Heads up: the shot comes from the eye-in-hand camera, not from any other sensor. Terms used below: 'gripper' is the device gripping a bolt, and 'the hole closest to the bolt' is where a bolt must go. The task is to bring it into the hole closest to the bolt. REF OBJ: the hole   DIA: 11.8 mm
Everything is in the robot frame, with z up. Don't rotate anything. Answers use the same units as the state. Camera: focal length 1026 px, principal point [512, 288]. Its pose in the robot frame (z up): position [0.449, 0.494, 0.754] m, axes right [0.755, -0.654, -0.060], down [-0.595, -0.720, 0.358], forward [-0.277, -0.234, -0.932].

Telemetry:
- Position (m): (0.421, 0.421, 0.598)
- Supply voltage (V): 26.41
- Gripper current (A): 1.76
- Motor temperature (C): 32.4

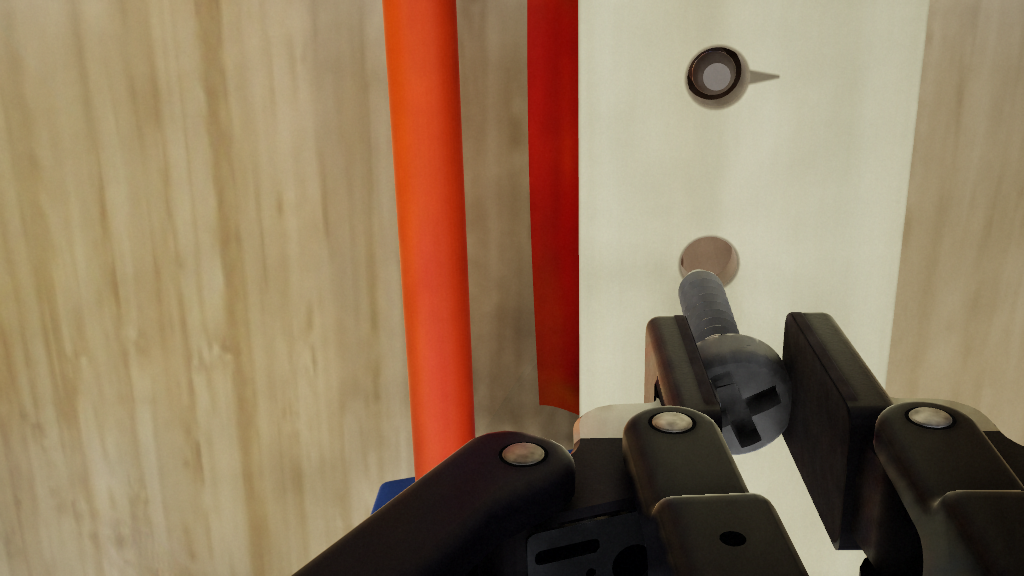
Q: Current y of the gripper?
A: 0.421

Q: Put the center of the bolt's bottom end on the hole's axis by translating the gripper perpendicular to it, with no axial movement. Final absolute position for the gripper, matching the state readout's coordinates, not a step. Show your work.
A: Now at (0.421, 0.421, 0.598)
Move by (0.002, -0.003, 0.000)
x: 0.421 + 0.002 = 0.423
y: 0.421 - 0.003 = 0.418
z: 0.598 + 0.000 = 0.598
Final answer: (0.423, 0.418, 0.598)

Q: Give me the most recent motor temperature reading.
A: 32.4 C
